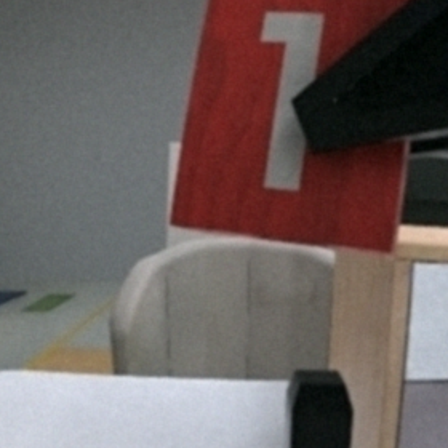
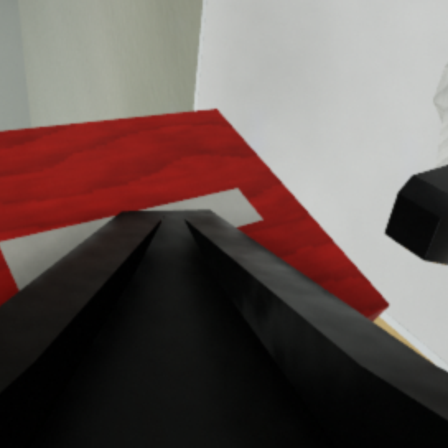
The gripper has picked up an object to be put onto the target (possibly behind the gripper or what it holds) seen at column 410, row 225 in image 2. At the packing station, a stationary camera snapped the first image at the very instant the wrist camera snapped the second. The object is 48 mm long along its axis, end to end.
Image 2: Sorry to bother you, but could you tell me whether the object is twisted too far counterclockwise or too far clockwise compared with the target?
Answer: Clockwise
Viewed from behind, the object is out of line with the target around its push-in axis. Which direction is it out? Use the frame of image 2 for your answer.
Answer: Clockwise
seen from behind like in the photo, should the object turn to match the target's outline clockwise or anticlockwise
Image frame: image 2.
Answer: anticlockwise
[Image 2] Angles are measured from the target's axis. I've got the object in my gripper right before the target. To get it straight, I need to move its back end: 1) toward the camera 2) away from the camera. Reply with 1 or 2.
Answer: 2
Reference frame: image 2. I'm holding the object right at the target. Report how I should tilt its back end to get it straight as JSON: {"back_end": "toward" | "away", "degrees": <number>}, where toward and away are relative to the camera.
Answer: {"back_end": "away", "degrees": 8}
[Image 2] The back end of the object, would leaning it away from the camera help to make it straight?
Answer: Yes
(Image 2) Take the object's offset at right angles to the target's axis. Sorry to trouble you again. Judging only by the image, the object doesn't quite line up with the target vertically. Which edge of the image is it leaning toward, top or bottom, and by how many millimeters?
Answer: Top, 6.0 mm
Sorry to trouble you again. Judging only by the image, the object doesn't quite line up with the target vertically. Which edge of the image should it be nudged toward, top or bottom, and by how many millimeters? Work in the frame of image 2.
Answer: Bottom, 6.0 mm
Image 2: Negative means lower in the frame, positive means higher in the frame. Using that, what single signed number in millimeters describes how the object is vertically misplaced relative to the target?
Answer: +6.0 mm
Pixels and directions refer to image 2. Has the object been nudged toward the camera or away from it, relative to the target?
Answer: Away from it
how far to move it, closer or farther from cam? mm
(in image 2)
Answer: closer, 4.1 mm
